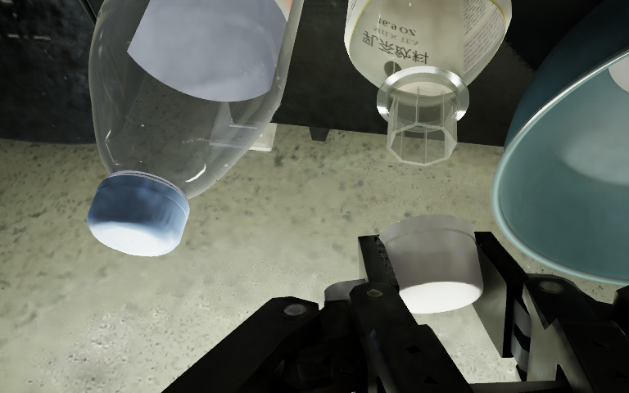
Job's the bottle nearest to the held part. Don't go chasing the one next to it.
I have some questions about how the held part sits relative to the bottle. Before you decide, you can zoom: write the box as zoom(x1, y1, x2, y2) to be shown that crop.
zoom(300, 70, 610, 380)
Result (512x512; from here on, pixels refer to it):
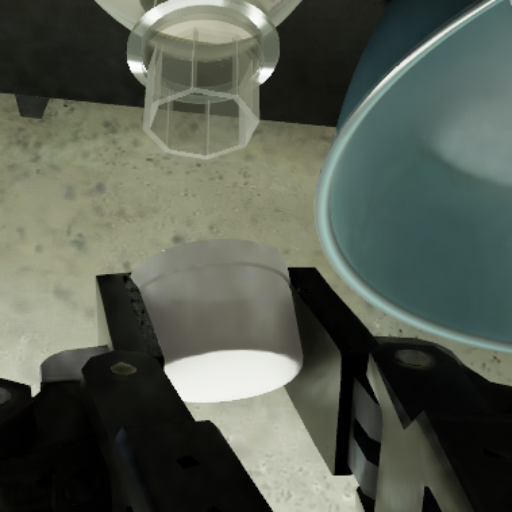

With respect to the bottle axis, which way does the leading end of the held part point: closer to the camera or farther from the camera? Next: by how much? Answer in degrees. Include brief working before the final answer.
If it were straight, the held part would be seen about 61° from end-on
It's seen about 64° from end-on
Its rear end leans 64 - 61 = 3° farther from the camera, so its leading end points closer to the camera
Final answer: Closer, 3°

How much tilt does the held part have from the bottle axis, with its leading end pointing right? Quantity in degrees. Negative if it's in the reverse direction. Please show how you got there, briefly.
Leading end at [206, 276]
10 mm back along its center line: [214, 325]
If it were straight, that would be at [205, 325]
The difference has a component of 8.5 px right
At about 5.65 px/mm, that's 8.5 / 5.65 = 1.5 mm
Its rear end leans asin(1.5 / 10) = 9° that way, so its leading end points left
Final answer: -9

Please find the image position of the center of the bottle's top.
[199, 125]

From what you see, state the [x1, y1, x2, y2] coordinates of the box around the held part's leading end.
[128, 238, 286, 309]

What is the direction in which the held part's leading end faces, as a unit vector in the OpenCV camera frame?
[-0.03, -0.85, 0.52]

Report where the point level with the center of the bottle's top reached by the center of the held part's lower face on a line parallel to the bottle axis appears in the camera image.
[209, 126]
